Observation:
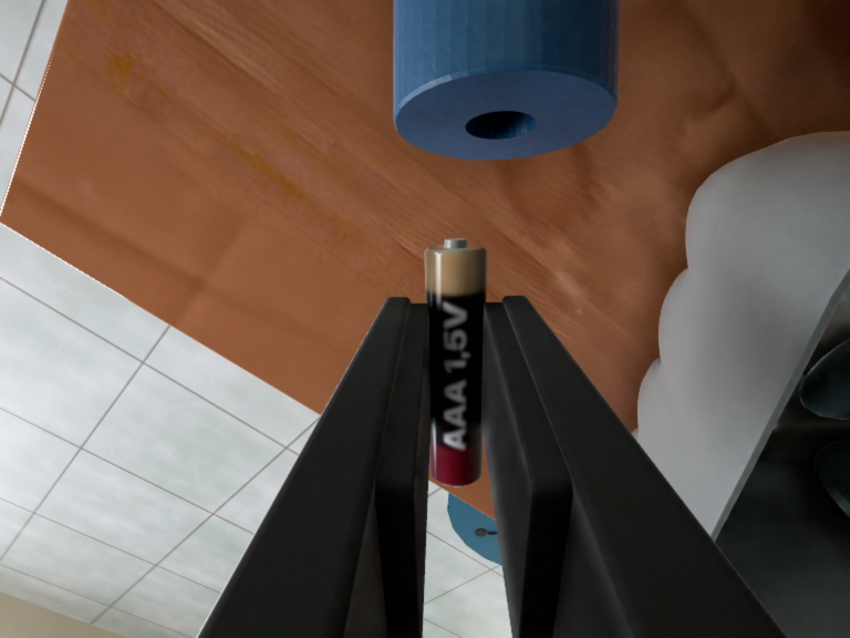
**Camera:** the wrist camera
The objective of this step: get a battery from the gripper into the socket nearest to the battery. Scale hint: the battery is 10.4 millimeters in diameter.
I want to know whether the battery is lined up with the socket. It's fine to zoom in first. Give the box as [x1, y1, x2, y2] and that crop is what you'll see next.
[220, 0, 700, 480]
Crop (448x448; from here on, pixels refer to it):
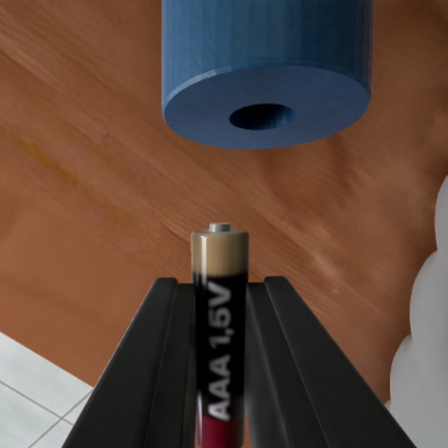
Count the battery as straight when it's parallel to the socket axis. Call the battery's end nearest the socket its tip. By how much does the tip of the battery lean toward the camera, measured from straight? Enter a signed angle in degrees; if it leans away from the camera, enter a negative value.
13.1°
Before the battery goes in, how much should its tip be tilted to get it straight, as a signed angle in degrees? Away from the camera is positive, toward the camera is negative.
+13.1°
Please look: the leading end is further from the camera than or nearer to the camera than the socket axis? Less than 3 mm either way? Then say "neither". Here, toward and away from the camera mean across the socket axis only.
neither
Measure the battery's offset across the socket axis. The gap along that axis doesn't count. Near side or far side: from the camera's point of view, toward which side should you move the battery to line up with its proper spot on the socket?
Far side
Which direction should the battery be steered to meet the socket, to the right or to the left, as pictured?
It should be steered to the right.
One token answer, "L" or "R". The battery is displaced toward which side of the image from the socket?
L
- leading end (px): [220, 223]
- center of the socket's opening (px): [261, 117]
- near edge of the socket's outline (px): [263, 103]
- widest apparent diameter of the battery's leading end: 55 px
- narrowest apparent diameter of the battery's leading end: 6 px
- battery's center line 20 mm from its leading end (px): [220, 329]
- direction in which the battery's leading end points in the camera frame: [-0.02, -0.96, -0.28]
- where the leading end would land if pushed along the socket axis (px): [221, 117]
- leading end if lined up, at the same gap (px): [260, 223]
